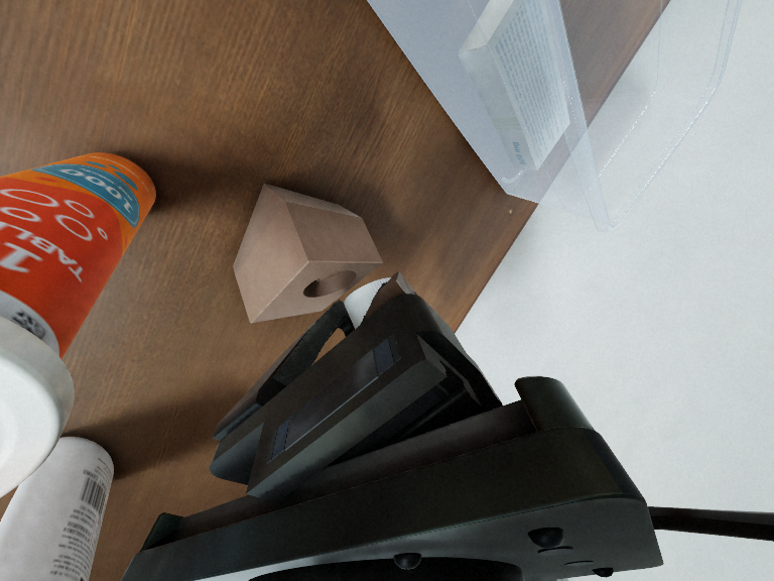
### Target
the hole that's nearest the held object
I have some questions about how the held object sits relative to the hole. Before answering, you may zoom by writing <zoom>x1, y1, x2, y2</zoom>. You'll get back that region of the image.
<zoom>260, 170, 450, 360</zoom>
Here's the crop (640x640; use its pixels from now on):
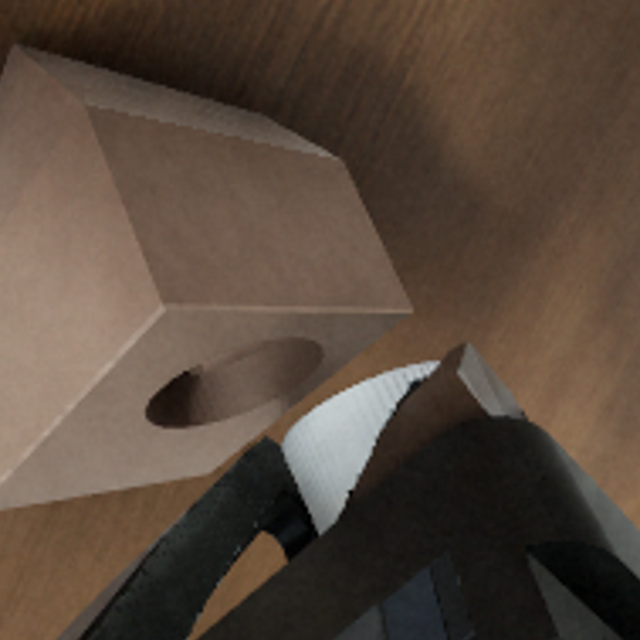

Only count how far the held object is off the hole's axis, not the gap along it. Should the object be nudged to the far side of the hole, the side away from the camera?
Yes

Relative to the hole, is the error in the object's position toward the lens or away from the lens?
Toward the lens

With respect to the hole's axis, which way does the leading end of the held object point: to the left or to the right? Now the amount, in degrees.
Left, 1°

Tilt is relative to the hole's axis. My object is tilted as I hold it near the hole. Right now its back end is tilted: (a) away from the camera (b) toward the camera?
b

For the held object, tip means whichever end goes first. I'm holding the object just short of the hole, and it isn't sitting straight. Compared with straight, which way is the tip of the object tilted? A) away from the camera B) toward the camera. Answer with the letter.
A
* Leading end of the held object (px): (371,411)
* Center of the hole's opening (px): (237,385)
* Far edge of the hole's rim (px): (253,409)
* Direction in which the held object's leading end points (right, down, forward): [-0.42, -0.87, 0.27]
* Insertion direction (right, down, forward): [-0.41, -0.88, 0.23]
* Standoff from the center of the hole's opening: 15 mm
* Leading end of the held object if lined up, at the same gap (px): (270,467)
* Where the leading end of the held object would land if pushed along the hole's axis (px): (334,329)
